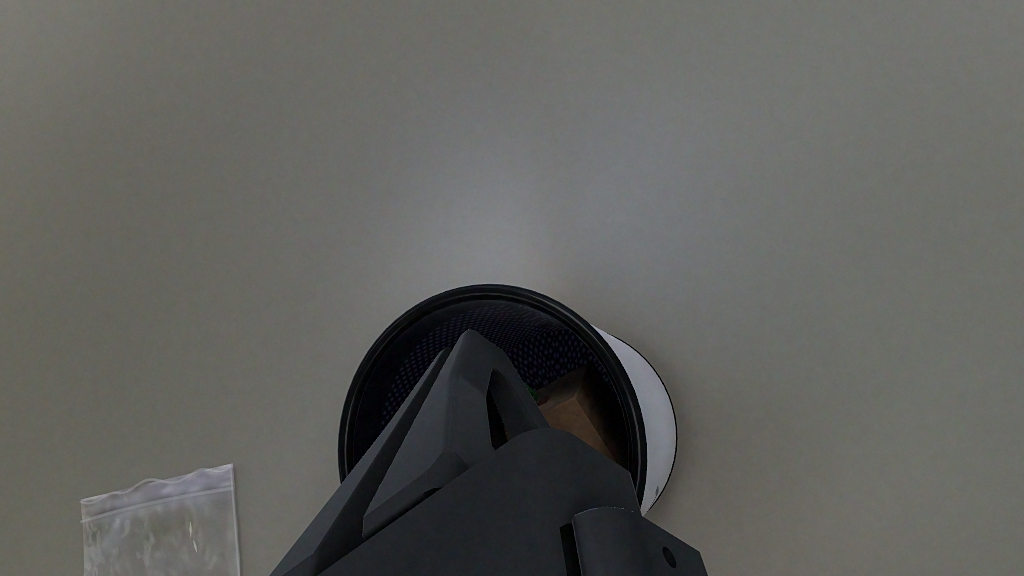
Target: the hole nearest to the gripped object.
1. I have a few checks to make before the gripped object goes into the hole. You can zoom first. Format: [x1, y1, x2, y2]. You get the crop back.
[480, 350, 580, 450]
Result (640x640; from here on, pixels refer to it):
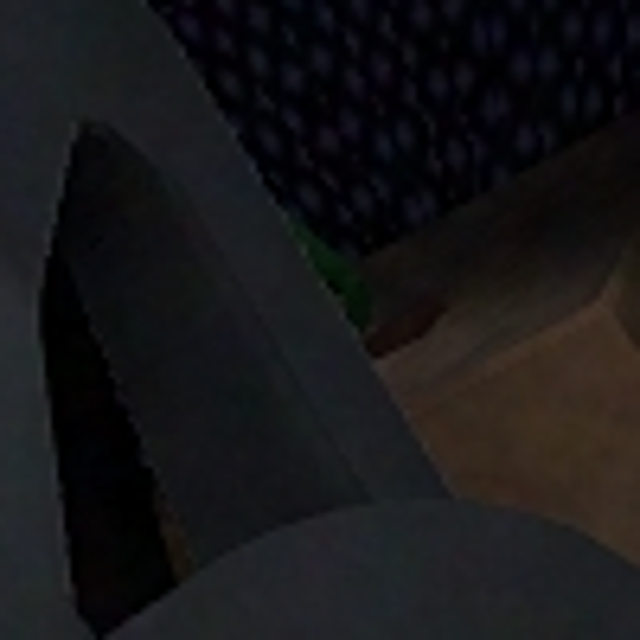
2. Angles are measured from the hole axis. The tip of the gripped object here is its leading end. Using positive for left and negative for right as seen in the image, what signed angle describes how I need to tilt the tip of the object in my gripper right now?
16°
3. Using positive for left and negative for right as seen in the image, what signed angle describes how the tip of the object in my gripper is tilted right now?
-16°
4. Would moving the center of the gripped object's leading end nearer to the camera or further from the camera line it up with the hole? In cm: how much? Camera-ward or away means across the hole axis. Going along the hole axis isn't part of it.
Further, 0.40 cm
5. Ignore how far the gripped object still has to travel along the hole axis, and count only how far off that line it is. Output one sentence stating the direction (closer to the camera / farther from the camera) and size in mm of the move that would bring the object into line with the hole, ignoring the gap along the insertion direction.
Move it 4.0 mm farther from the camera.
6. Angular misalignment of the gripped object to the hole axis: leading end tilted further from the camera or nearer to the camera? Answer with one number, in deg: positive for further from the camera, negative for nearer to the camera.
+18
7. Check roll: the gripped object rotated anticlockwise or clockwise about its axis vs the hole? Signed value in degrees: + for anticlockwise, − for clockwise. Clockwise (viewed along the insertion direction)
-11
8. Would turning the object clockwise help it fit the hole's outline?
No.
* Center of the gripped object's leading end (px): (347, 347)
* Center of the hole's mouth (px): (344, 363)
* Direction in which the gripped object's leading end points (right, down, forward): [0.70, 0.63, 0.34]
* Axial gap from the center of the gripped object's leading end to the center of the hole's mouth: 0.14 cm
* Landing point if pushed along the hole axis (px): (363, 373)
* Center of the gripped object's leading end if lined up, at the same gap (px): (328, 338)
